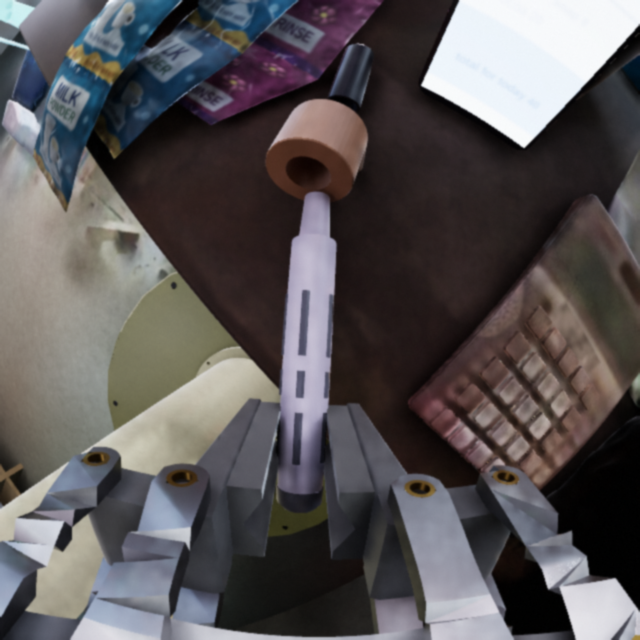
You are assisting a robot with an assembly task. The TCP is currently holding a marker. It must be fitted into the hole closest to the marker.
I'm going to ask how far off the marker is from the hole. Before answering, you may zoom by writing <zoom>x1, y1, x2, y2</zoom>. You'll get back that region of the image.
<zoom>180, 110, 400, 330</zoom>
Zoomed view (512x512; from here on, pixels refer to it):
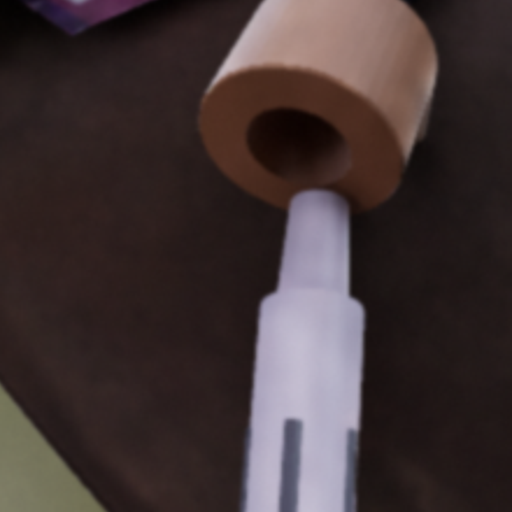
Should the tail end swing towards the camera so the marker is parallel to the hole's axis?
Yes
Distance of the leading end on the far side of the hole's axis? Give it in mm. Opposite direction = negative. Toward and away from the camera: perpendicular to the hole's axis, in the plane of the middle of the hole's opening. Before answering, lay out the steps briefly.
Leading end at (319, 204), hole at (297, 148)
Gap along the axis ≈ 1.8 mm
Pushed straight in, it lands at (322, 197)
Its miss has a component of 36.2 px away from the camera
Scale that way ≈ 3.73 px/mm
Offset = 36.2 / 3.73 = 9.7 mm
Answer: 9.7
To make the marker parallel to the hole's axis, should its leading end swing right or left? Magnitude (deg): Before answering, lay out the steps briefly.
Leading end at (319, 204)
30 mm back along its center line: (308, 366)
If it were straight, that would be at (264, 347)
The difference has a component of 49.4 px right
At about 6.34 px/mm, that's 49.4 / 6.34 = 7.8 mm
Its tail end leans asin(7.8 / 30) = 15° that way, so its leading end points left
Answer: 15° right
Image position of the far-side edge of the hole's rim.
(285, 180)
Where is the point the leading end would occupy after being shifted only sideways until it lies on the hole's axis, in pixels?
(294, 156)
